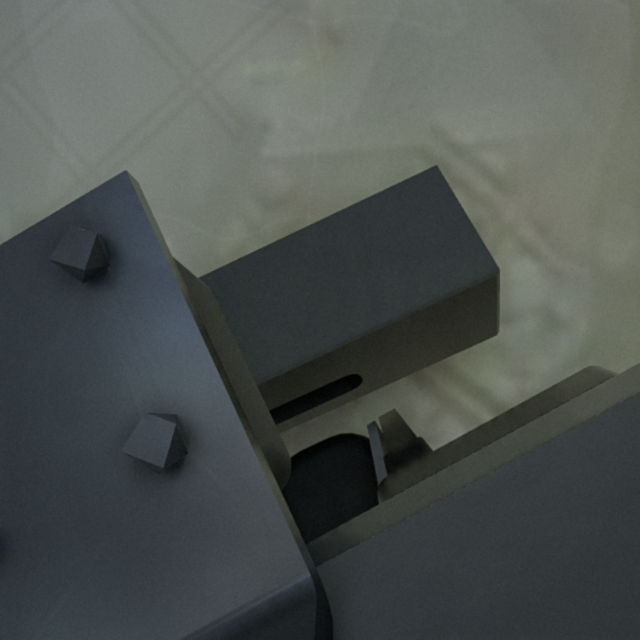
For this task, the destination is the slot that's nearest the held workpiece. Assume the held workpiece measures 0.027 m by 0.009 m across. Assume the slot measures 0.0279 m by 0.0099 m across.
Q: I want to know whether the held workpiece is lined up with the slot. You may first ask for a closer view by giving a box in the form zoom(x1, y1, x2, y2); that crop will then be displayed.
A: zoom(160, 290, 410, 540)
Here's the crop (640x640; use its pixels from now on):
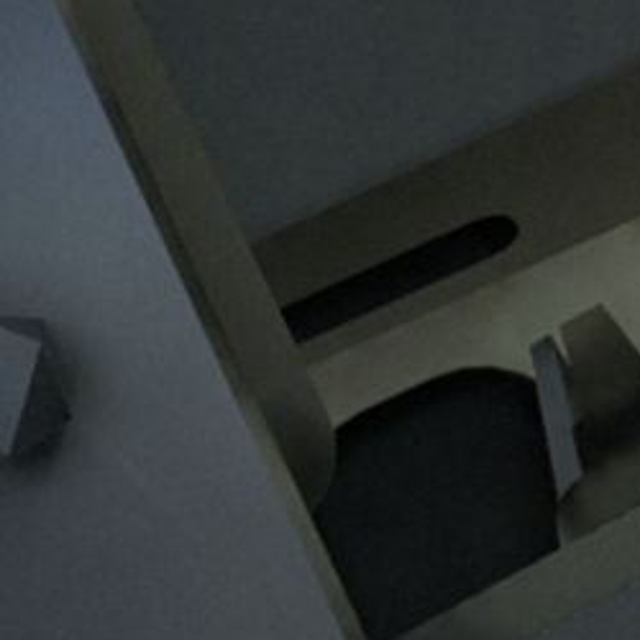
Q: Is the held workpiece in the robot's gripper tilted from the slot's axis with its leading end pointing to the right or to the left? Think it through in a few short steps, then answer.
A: Leading end at [400, 394]
10 mm back along its center line: [446, 501]
If it were straight, that would be at [441, 501]
The difference has a component of 4.8 px to the right
At about 11.79 px/mm, that's 4.8 / 11.79 = 0.4 mm
Its back end leans asin(0.4 / 10) = 2° that way, so its leading end points to the left
So: Left
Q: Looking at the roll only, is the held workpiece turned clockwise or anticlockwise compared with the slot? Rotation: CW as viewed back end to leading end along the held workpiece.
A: Clockwise
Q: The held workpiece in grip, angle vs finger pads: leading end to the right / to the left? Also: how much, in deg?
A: Right, 3°
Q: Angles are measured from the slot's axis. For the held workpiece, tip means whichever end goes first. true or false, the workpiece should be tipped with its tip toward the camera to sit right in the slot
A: false
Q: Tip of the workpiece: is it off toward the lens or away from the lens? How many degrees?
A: Toward the lens, 5°
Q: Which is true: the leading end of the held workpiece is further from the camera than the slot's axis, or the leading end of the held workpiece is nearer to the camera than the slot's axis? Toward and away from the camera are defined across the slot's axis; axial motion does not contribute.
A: Further
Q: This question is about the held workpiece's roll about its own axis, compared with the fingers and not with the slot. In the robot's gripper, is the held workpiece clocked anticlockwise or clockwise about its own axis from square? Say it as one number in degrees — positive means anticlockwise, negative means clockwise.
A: -5
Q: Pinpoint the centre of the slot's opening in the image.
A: [368, 291]
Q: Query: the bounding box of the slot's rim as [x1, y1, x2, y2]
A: [217, 215, 519, 362]
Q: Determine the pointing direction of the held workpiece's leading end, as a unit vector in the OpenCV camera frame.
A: [-0.39, -0.84, 0.36]
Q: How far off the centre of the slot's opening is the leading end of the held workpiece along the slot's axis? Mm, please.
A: 7.2 mm
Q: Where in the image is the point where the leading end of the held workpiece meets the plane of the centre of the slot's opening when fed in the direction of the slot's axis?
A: [372, 321]
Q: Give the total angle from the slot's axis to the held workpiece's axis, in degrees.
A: 6°
